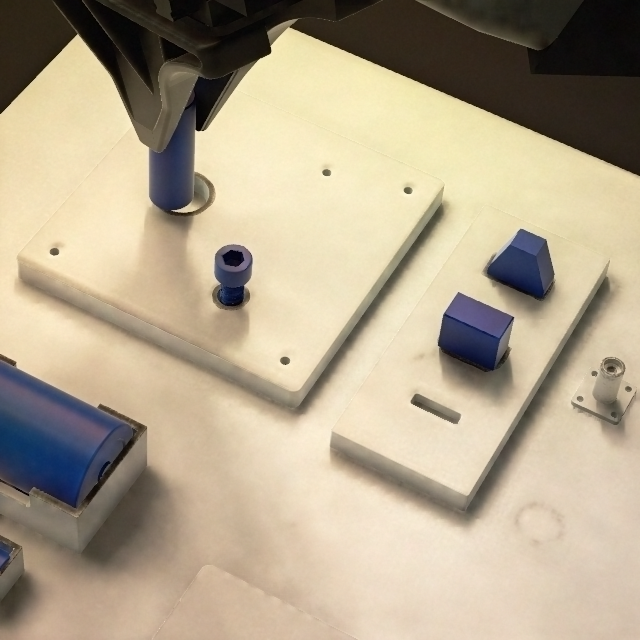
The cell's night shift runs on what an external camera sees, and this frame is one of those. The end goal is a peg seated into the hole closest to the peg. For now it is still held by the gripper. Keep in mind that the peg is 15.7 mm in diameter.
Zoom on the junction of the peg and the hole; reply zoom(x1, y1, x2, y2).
zoom(110, 140, 250, 280)
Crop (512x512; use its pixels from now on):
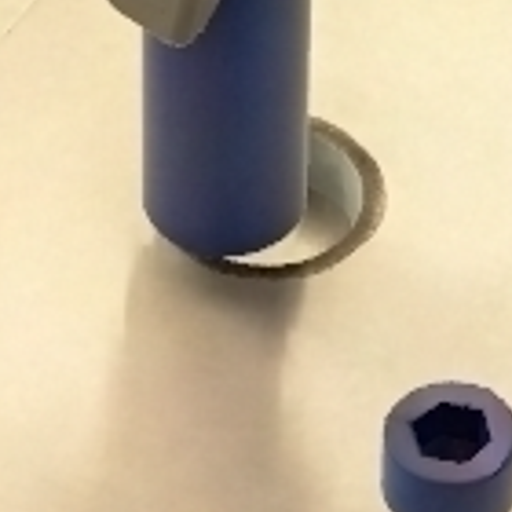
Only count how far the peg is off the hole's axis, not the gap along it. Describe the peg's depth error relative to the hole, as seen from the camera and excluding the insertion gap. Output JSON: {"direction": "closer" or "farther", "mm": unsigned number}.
{"direction": "closer", "mm": 5.0}
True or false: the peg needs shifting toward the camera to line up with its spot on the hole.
False
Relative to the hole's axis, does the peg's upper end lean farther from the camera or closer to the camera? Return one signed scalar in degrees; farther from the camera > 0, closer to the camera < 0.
-0.7
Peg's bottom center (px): (224, 198)
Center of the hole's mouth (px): (266, 194)
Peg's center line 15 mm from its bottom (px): (225, 91)
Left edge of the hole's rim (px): (169, 192)
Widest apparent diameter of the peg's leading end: 165 px
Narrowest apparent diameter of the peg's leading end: 123 px
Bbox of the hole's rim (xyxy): [169, 123, 363, 266]
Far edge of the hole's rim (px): (267, 122)
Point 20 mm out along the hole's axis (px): (268, 50)
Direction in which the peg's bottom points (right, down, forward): [-0.07, 0.61, 0.79]
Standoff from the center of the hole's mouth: 4.8 mm
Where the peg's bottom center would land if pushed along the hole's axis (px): (223, 232)
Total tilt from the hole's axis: 0.7°
